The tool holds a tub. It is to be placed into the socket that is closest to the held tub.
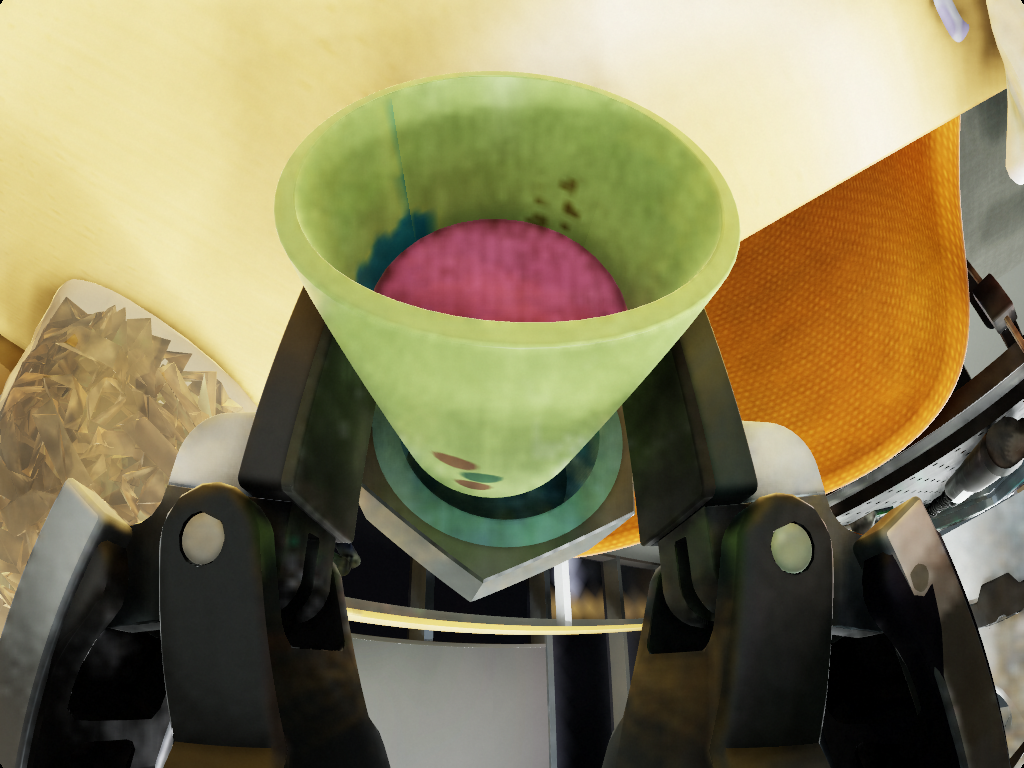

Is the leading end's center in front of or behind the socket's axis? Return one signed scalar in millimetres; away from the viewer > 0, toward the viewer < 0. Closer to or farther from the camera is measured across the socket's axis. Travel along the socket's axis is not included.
1

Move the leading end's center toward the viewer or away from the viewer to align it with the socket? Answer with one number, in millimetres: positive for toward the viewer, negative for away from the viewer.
1

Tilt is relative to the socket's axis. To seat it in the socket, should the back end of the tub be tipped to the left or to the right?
right

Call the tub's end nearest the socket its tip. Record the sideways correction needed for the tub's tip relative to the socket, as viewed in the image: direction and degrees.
Left, 4°

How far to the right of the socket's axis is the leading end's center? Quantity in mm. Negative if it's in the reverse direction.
-2

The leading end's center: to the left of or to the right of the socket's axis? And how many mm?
Left, 2 mm

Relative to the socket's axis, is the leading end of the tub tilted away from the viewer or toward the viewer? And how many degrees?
Away, 7°

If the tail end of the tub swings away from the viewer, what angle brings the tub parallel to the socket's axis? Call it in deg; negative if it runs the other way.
7

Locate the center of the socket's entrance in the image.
[501, 421]

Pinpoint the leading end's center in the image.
[492, 408]

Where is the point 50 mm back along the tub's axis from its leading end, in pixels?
[509, 195]

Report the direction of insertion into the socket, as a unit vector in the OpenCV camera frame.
[-0.16, 0.57, 0.81]

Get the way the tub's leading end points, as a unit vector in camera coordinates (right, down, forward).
[-0.07, 0.48, 0.87]

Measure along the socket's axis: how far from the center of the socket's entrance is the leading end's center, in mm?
3 mm

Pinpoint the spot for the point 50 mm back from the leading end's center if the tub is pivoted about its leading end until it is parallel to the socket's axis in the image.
[549, 173]

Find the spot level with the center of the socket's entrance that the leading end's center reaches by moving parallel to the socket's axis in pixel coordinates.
[490, 415]
